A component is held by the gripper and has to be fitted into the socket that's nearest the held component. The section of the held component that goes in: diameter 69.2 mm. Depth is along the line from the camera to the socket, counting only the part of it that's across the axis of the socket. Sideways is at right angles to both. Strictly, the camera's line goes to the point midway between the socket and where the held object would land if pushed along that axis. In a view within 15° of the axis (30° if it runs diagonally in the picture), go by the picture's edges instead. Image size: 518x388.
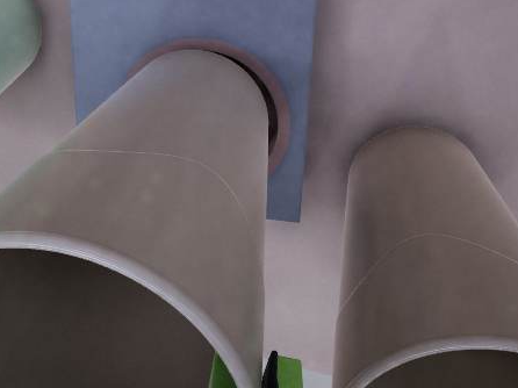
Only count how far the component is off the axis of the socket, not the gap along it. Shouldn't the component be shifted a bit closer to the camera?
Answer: No
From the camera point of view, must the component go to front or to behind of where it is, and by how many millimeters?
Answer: To behind, 3 mm
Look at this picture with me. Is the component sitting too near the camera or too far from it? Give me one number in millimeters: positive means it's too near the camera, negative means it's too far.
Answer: +3 mm
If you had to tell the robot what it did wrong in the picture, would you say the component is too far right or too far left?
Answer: I'd say it's too far left.
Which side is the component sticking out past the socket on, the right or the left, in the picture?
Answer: left
